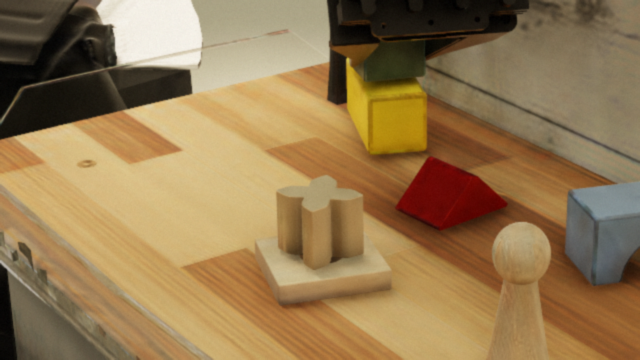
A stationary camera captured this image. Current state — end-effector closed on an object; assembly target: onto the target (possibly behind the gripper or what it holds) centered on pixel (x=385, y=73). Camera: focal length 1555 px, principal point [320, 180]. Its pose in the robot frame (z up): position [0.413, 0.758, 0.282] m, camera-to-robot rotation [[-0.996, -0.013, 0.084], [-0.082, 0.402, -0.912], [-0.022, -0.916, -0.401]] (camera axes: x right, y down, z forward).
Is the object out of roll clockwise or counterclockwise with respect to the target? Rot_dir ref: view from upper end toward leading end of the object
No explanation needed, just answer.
Counterclockwise
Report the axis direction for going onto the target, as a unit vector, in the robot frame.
[0.00, 0.00, -1.00]
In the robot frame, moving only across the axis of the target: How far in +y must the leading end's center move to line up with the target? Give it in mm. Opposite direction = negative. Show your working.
Move right ≈ -0.8 mm, along [-1.00, -0.05, 0.00]
Move away from the camera ≈ 2.1 mm, along [0.05, -1.00, 0.00]
y: -0.8 × -0.05 + 2.1 × -1.0 = -2.1 mm
So: -2.1
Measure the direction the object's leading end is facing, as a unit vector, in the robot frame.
[-0.01, 0.04, -1.00]
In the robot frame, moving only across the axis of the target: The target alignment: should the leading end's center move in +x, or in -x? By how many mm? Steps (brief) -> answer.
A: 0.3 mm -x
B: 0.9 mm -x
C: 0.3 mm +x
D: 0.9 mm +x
Move right ≈ -0.8 mm, along [-1.00, -0.05, 0.00]
Move away from the camera ≈ 2.1 mm, along [0.05, -1.00, 0.00]
x: -0.8 × -1.0 + 2.1 × 0.05 = 0.9 mm
So: D
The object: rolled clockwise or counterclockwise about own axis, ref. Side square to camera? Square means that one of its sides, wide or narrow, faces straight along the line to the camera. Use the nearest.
Counterclockwise
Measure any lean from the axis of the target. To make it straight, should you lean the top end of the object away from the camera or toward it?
toward
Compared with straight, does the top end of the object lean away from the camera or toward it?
away
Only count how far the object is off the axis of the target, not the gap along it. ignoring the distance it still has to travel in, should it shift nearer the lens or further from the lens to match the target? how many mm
further from the lens, 2.1 mm
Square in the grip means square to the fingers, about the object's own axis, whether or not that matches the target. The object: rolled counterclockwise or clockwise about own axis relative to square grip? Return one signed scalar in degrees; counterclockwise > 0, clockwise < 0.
2
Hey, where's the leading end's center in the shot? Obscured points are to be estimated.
[387, 71]
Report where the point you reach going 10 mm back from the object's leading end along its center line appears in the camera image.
[386, 50]
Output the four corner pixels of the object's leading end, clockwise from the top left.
[348, 65], [408, 59], [426, 77], [364, 83]
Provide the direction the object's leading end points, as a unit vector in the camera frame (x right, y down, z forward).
[0.03, 0.93, 0.36]
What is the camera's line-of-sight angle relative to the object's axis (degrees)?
73
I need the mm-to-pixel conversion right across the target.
2.1
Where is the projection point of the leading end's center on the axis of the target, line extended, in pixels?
[385, 69]
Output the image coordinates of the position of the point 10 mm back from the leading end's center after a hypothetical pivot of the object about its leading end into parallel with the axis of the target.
[386, 51]
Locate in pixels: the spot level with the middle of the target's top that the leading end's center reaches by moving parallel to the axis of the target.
[387, 75]
